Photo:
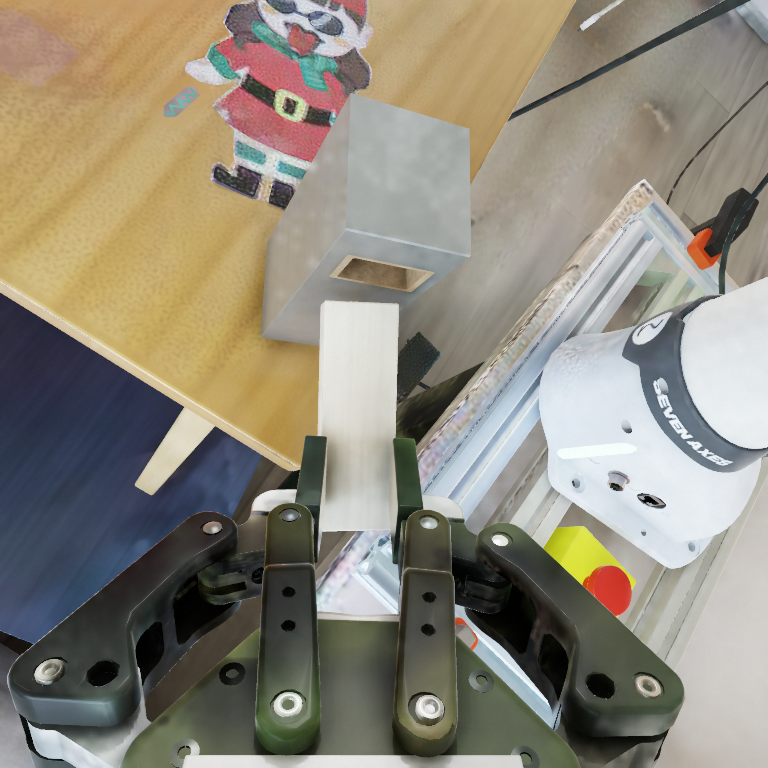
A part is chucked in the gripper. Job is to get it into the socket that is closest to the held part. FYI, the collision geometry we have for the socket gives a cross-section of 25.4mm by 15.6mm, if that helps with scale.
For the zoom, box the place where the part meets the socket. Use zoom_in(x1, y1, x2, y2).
zoom_in(120, 200, 560, 640)
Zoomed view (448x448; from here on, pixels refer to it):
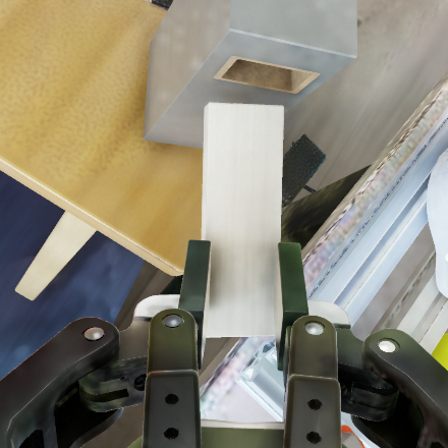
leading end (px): [243, 105]
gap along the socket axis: 7.4 mm
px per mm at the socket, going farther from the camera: 1.3
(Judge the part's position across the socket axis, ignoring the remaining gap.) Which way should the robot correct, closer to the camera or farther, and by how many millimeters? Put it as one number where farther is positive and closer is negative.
-7.7 mm
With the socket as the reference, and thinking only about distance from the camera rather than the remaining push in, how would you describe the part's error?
Further from the camera than the target
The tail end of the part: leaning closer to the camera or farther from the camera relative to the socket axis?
farther
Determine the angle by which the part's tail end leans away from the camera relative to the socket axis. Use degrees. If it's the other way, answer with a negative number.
+16
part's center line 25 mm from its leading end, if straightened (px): [241, 179]
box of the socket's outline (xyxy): [220, 58, 312, 91]
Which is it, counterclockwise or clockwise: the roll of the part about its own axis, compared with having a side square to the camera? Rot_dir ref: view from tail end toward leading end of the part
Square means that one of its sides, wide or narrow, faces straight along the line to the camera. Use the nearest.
clockwise
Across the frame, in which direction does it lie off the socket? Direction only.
left
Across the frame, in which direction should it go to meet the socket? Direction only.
right
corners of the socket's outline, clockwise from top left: [237, 58], [312, 74], [291, 91], [220, 77]
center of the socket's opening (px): [266, 75]
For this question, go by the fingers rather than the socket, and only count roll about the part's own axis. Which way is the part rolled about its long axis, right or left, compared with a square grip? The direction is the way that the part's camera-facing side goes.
right
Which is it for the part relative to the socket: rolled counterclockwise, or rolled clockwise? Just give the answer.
counterclockwise
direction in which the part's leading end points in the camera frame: [0.03, -1.00, -0.03]
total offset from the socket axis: 10.5 mm
